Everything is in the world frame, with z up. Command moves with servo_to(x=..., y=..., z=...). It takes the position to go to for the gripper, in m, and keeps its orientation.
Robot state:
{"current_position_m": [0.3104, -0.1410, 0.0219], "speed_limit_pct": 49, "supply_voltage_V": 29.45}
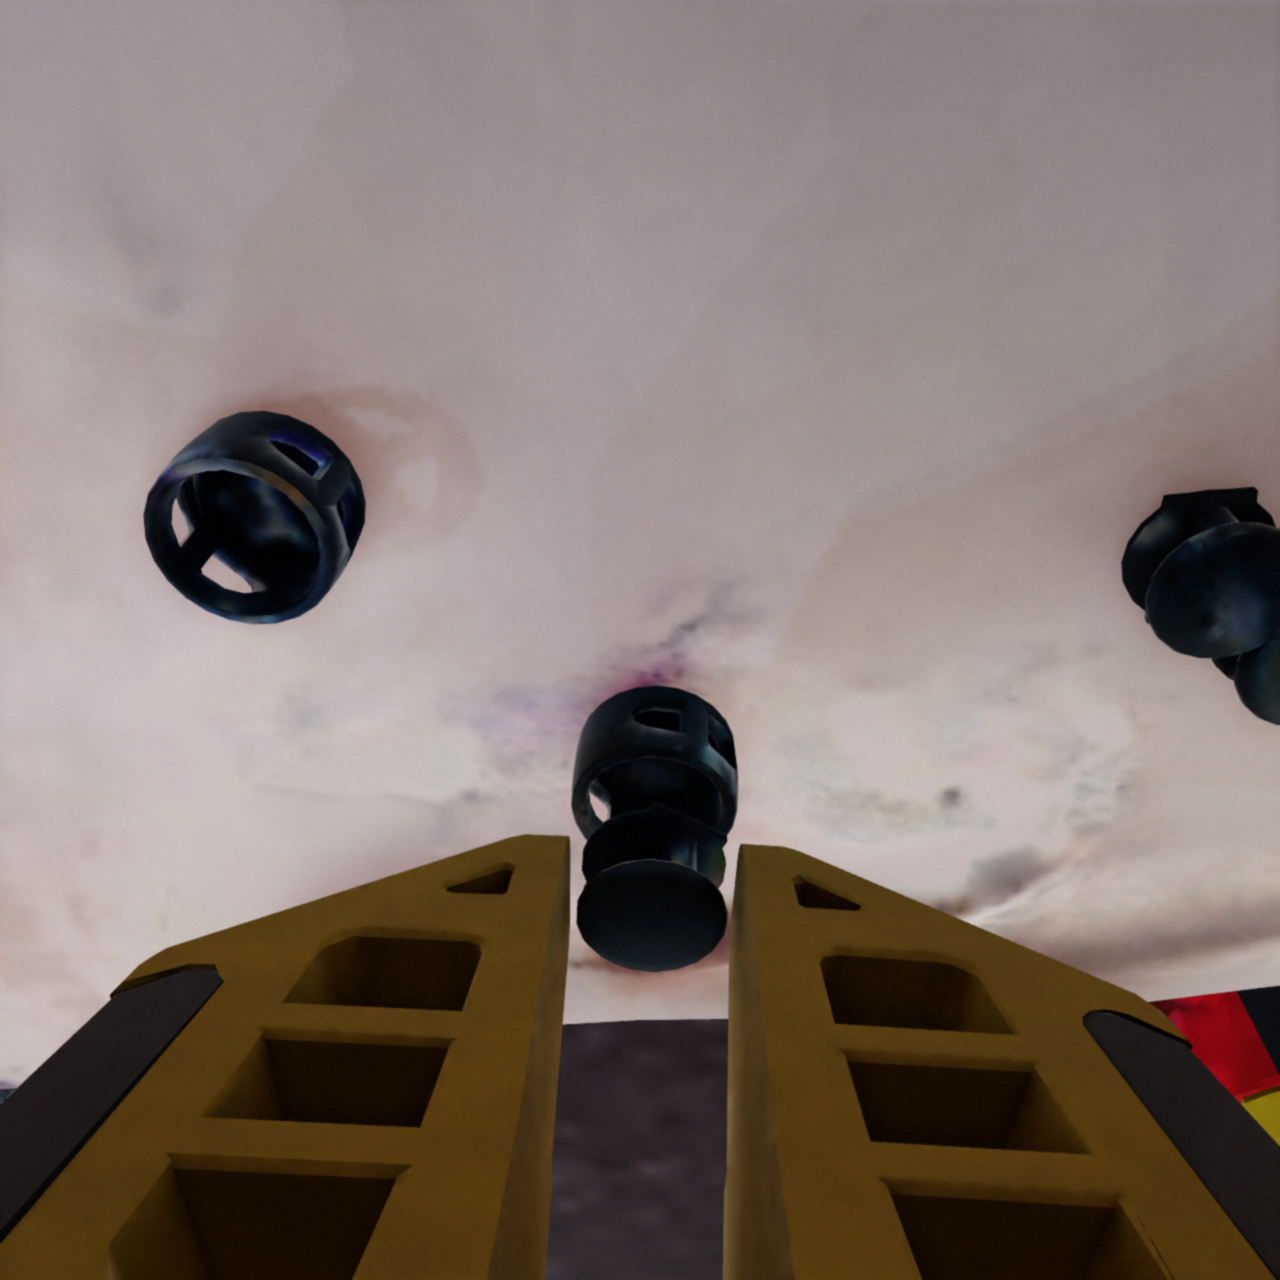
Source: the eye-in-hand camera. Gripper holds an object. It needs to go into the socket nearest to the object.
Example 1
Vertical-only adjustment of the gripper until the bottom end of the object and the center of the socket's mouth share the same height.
servo_to(x=0.3104, y=-0.1410, z=0.0155)
